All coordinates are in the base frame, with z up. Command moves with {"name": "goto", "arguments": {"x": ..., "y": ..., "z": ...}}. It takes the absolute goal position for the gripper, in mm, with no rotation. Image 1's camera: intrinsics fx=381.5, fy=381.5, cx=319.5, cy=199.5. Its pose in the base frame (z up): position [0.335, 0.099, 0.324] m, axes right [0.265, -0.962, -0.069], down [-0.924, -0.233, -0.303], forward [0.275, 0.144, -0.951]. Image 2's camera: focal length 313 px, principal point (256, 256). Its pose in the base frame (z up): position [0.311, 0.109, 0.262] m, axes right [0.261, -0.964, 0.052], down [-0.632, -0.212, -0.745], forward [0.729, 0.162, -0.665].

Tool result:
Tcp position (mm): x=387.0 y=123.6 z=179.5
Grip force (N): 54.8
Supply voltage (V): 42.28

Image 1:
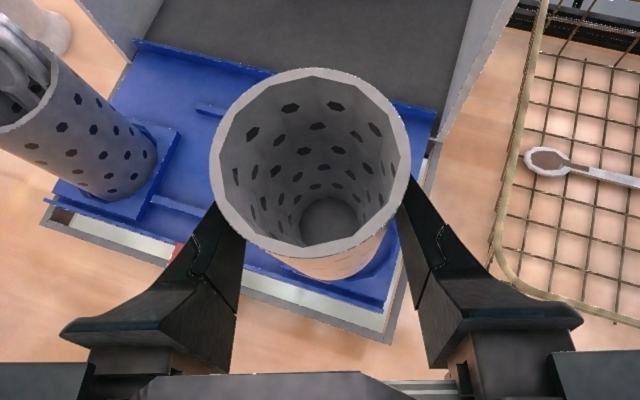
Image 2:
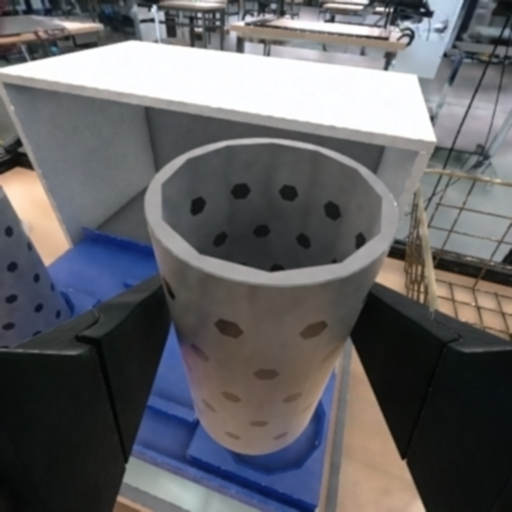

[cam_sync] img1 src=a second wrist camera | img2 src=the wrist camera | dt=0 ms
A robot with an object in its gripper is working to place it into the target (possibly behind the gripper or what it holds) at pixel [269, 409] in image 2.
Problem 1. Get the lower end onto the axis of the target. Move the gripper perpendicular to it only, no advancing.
{"name": "goto", "arguments": {"x": 397.8, "y": 114.9, "z": 179.5}}
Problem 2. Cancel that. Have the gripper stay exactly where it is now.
{"name": "goto", "arguments": {"x": 387.0, "y": 123.6, "z": 179.5}}
